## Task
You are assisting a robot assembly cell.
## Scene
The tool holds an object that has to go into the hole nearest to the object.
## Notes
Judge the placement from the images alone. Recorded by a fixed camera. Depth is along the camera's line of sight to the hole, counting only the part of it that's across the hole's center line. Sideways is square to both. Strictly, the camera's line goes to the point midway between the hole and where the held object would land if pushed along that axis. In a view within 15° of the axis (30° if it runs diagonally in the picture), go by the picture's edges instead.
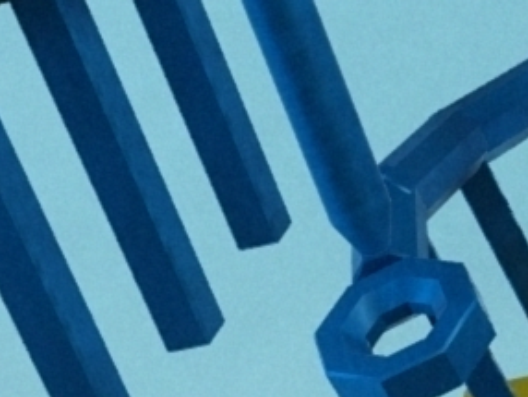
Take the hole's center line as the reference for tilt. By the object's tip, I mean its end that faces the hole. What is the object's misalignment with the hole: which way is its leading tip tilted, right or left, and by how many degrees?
Left, 8 degrees
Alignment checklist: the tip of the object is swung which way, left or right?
left
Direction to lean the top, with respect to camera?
Toward the camera.
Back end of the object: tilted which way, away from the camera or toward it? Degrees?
Away from the camera, 13°
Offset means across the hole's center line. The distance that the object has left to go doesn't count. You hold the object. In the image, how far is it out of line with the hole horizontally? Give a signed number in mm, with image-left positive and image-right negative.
-1.6 mm
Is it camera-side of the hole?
No.
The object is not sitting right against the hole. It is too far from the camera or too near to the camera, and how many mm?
Too far from the camera, by 0.6 mm.
